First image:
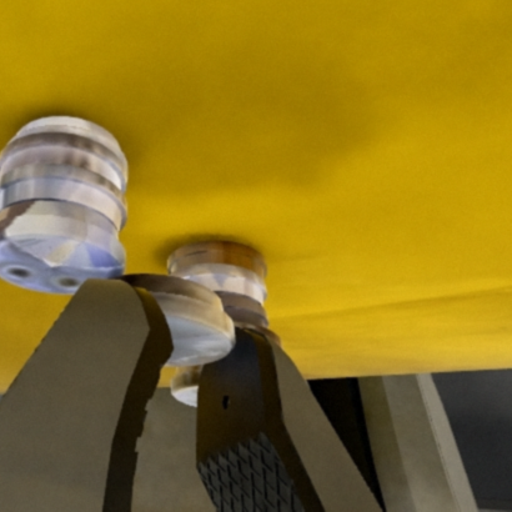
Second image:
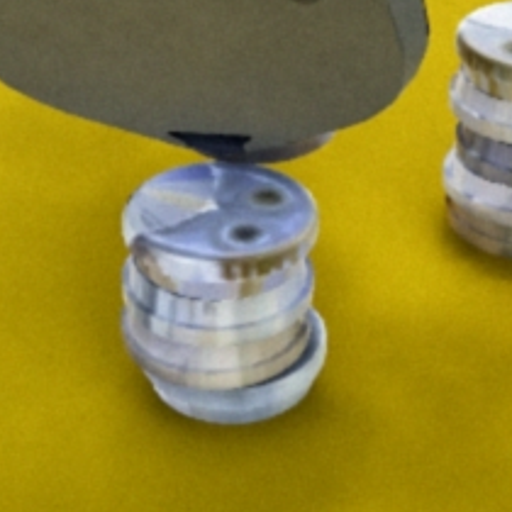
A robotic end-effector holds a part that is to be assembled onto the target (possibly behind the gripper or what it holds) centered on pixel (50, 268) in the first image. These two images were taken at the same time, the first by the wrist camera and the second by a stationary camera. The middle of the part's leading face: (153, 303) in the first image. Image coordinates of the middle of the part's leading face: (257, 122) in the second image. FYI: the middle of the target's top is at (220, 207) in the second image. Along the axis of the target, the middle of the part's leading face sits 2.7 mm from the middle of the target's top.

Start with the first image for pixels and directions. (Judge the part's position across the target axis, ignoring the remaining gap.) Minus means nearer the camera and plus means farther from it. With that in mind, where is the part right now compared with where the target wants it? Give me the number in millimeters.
+4 mm
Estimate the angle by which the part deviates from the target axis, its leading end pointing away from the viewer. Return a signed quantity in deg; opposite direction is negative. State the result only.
1
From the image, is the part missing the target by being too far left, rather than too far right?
No
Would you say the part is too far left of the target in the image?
No
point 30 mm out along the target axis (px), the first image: (21, 482)
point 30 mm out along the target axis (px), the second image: (214, 0)
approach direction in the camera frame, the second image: [0.02, 0.91, 0.42]
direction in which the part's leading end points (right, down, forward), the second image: [0.04, 0.90, 0.43]
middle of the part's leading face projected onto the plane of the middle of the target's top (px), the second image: (257, 138)
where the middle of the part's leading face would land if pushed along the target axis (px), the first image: (152, 288)
